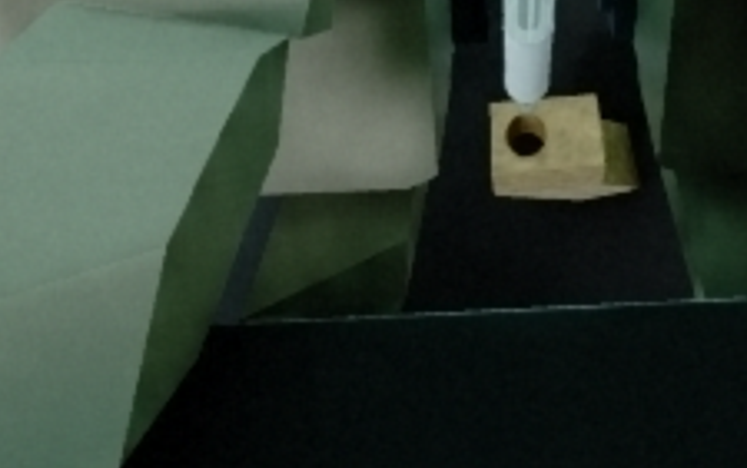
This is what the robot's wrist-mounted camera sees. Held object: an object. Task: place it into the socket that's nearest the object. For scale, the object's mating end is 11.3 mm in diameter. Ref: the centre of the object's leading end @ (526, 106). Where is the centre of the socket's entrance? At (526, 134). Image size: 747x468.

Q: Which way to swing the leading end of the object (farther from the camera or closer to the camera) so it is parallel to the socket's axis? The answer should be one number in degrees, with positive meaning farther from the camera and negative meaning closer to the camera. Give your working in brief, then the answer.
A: Leading end at (526, 106)
50 mm back along its center line: (528, 29)
If it were straight, that would be at (524, 24)
The difference has a component of 5.9 px closer to the camera
At about 3.92 px/mm, that's 5.9 / 3.92 = 1.5 mm
Its rear end leans asin(1.5 / 50) = 2° that way, so its leading end points farther from the camera
=> -2
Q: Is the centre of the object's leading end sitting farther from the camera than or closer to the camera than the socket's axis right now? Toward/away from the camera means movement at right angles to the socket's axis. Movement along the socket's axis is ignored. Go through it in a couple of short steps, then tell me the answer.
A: Leading end at (526, 106), socket at (526, 134)
Gap along the axis ≈ 30.5 mm
Pushed straight in, it lands at (527, 142)
Its miss has a component of 7.9 px closer to the camera
Scale that way ≈ 3.2 px/mm
Offset = 7.9 / 3.2 = 2.5 mm
=> Closer
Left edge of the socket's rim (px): (505, 135)
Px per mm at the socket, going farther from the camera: 3.2
